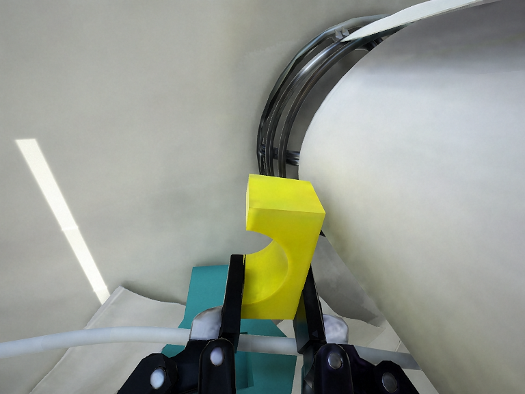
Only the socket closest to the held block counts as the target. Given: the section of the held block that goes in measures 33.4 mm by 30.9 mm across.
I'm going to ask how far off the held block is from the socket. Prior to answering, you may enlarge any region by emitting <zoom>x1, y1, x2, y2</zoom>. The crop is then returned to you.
<zoom>80, 94, 380, 394</zoom>
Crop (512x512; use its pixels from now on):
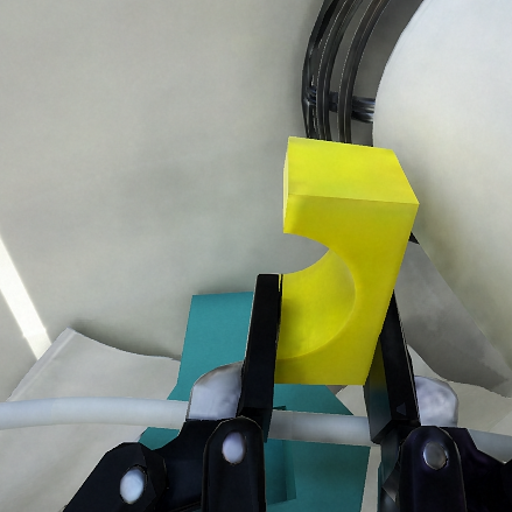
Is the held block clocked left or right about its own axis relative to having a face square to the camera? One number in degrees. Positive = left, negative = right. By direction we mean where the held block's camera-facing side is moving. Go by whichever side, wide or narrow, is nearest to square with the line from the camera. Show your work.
Across its leading end, its midline runs from (267, 335) to (362, 340)
Square to the camera, that would run from (269, 326) to (363, 349)
So it's rolled about 13° right
Answer: -13
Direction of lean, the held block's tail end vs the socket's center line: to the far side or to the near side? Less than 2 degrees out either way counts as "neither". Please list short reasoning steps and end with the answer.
If it were straight, the held block would be seen about 41° from end-on
It's seen about 42° from end-on
Its tail end leans 42 - 41 = 1° to the far side, so its leading end points to the near side
Answer: neither
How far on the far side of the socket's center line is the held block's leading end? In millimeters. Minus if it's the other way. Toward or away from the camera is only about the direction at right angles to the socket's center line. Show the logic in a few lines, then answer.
Leading end at (316, 337), socket at (253, 454)
Gap along the axis ≈ 65.1 mm
Pushed straight in, it lands at (292, 452)
Its miss has a component of 8.6 px to the far side
Scale that way ≈ 2.77 px/mm
Offset = 8.6 / 2.77 = 3.1 mm
Answer: 3.1
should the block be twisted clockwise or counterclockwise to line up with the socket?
counterclockwise
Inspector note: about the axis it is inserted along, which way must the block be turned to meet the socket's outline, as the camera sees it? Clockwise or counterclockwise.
counterclockwise
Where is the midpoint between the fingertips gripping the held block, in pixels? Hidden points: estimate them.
(320, 292)
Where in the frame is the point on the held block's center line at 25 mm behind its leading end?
(328, 277)
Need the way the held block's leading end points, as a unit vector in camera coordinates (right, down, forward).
[-0.14, 0.88, 0.45]
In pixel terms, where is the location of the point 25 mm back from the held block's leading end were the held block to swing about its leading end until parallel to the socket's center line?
(328, 277)
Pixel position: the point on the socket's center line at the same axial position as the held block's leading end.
(268, 337)
